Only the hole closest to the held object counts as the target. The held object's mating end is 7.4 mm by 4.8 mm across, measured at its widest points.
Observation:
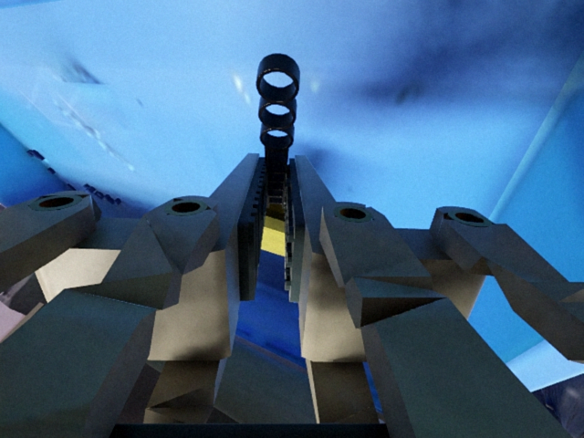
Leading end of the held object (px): [275, 203]
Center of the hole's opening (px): [275, 207]
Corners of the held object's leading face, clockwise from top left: [267, 197], [284, 199], [283, 208], [266, 207]
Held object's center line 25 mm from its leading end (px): [276, 172]
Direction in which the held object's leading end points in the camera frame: [-0.06, 0.38, 0.92]
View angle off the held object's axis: 25.8 degrees
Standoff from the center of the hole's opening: 0.0036 m
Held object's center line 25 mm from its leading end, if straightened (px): [276, 175]
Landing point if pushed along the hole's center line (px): [275, 206]
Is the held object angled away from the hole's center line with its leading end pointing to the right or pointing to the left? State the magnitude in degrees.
0.1 degrees right
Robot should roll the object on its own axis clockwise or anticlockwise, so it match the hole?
clockwise
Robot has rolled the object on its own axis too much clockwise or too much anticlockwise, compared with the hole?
anticlockwise
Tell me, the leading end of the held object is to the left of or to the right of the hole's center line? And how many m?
0.0003 m right
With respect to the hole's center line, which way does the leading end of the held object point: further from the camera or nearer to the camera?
Nearer
